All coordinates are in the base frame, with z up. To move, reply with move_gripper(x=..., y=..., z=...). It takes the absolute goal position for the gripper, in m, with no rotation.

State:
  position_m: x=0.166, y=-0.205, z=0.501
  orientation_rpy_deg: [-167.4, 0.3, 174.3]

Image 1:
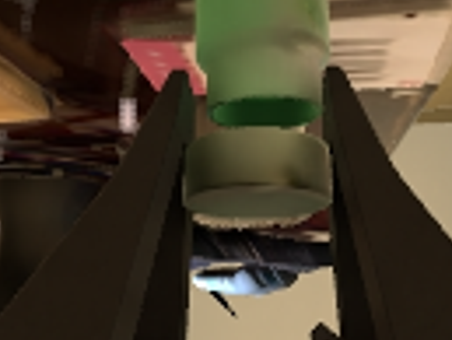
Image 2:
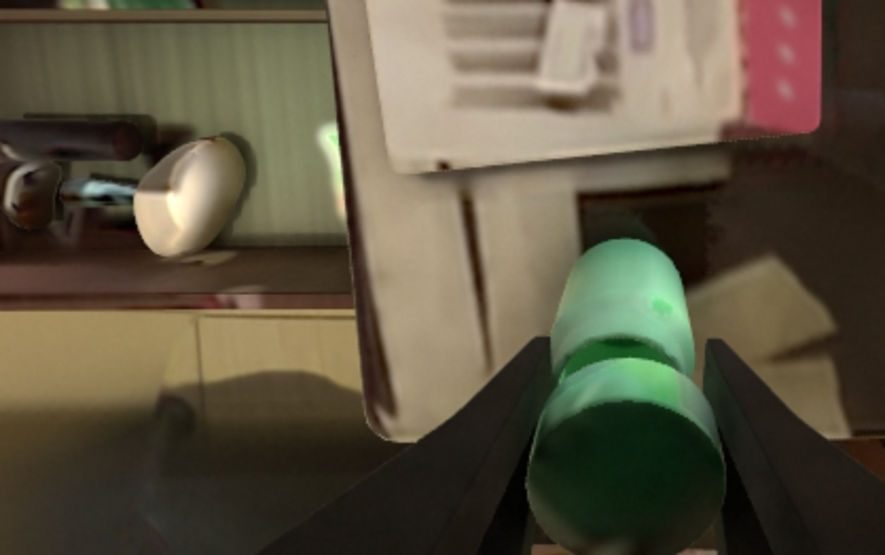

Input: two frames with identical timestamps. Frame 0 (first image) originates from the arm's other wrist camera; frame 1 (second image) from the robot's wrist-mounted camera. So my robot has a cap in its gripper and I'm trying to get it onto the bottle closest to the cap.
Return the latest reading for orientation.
[-167.4, 0.3, 174.3]
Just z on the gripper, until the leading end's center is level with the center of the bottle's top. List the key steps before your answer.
Now at x=0.166, y=-0.205, z=0.501
Move by x=0.000, y=0.000, z=-0.009
x: 0.166 + 0.000 = 0.166
y: -0.205 + 0.000 = -0.205
z: 0.501 - 0.009 = 0.492
=> move_gripper(x=0.166, y=-0.205, z=0.492)
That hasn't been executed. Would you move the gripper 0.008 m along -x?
move_gripper(x=0.158, y=-0.205, z=0.501)
